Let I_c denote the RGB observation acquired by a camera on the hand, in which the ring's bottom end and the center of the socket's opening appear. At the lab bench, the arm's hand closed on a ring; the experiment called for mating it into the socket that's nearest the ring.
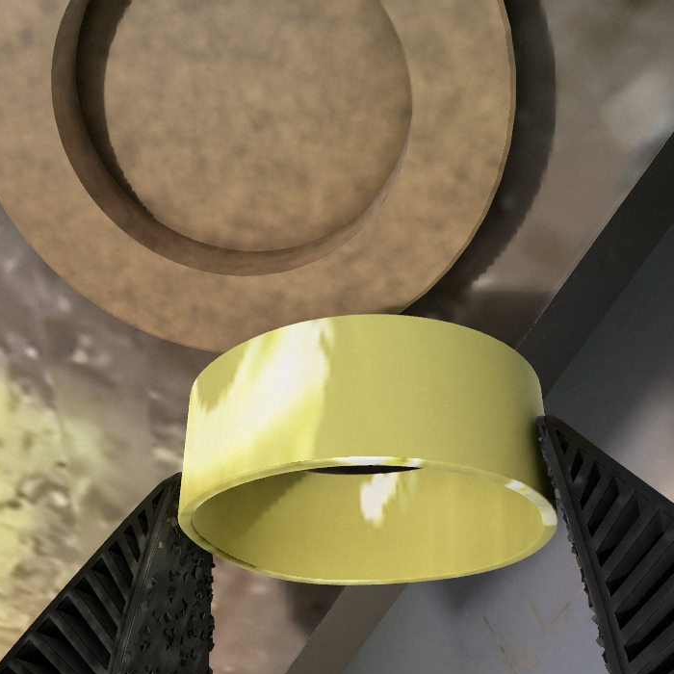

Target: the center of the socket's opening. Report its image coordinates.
[229, 112]

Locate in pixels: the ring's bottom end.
[363, 405]

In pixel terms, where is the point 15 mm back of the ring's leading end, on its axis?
[365, 498]

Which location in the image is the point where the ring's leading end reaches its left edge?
[191, 385]

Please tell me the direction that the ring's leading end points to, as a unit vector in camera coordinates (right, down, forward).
[0.01, -0.86, 0.52]

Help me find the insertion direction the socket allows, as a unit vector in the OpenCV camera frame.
[0.11, -0.51, 0.86]

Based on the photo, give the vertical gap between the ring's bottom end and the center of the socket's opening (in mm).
15.3

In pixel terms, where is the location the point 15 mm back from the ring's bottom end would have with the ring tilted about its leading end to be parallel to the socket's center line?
[356, 465]

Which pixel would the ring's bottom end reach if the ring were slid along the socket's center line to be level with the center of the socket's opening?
[370, 356]

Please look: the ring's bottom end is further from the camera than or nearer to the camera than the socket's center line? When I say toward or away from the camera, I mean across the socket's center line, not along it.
Further

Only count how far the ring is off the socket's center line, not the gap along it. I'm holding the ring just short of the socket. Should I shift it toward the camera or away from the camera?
I should shift it toward the camera.

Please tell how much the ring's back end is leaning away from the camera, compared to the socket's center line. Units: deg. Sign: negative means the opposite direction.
26

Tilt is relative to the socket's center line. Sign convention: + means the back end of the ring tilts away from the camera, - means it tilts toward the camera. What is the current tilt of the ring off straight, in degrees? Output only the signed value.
+26

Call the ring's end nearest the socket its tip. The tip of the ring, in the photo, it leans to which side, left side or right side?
left
